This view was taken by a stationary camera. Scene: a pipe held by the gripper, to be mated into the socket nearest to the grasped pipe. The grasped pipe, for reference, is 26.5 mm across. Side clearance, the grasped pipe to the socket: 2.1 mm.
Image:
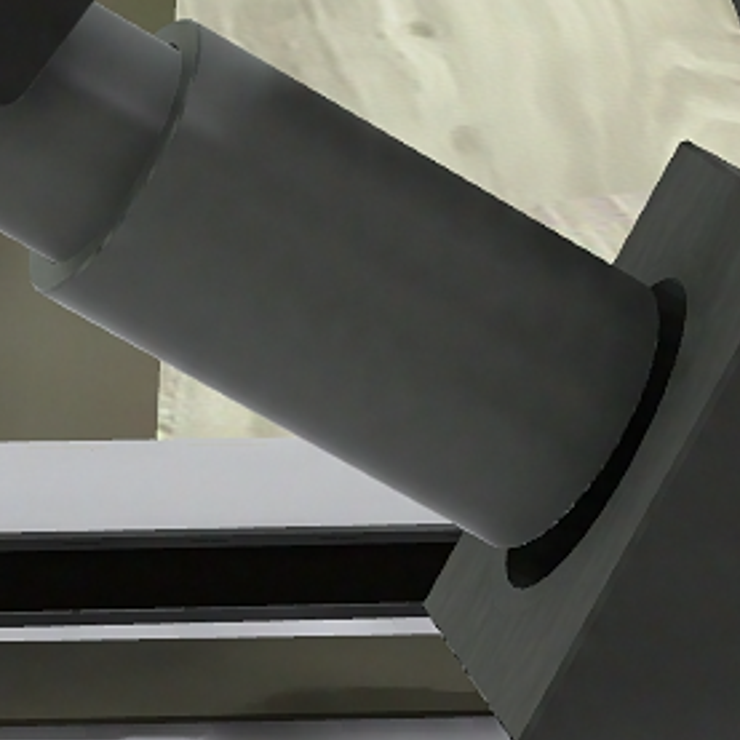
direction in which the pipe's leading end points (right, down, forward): [0.81, 0.47, 0.35]
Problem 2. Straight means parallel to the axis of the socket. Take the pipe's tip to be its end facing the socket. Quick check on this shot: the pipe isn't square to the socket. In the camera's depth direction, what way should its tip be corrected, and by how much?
Toward the camera, 7°
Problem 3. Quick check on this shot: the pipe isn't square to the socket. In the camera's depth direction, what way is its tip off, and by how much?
Away from the camera, 7°
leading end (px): (571, 415)
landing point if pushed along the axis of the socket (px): (596, 429)
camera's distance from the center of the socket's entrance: 45.9 cm
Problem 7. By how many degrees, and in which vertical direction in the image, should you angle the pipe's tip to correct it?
2° up
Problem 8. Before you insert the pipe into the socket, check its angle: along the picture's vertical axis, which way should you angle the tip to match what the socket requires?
Up
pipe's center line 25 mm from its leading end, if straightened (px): (324, 285)
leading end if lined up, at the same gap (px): (569, 419)
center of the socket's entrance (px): (594, 432)
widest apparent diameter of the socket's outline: 350 px
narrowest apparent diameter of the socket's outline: 90 px
